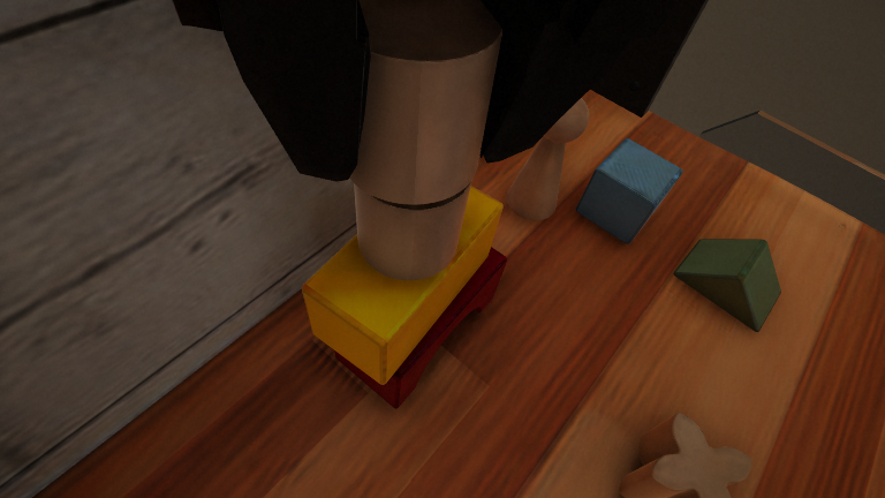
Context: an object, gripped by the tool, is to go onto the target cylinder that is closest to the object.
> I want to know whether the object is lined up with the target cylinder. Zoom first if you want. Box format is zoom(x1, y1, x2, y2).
zoom(240, 10, 630, 400)
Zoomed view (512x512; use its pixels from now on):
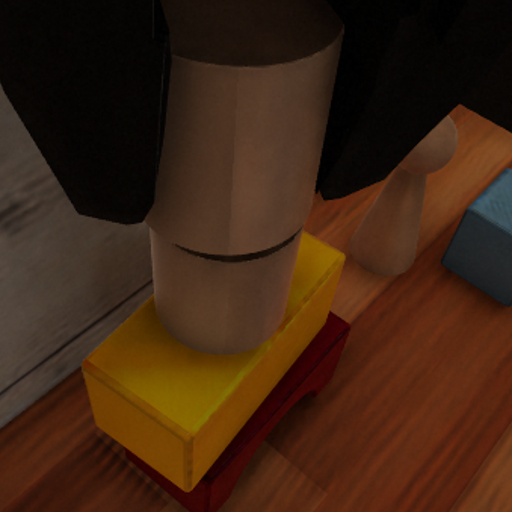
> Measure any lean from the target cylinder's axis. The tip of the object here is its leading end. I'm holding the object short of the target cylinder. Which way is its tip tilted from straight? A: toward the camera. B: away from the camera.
A
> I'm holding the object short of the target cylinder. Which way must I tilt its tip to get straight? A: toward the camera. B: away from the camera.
B
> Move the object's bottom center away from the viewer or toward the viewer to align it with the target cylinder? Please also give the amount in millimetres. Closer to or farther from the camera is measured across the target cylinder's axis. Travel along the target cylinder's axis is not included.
7.3 mm away
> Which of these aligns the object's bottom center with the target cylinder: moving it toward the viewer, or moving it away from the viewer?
Away
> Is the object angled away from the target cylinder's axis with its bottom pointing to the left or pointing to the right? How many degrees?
1° right
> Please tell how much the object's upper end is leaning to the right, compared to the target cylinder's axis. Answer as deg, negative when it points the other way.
-1
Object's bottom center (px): (224,192)
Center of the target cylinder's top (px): (228,201)
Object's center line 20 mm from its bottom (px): (228,79)
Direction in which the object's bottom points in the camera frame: [-0.08, 0.63, 0.77]
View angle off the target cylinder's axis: 46°
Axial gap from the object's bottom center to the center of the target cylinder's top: 8.9 mm
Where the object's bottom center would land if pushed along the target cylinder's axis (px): (221,230)
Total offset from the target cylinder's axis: 7.4 mm
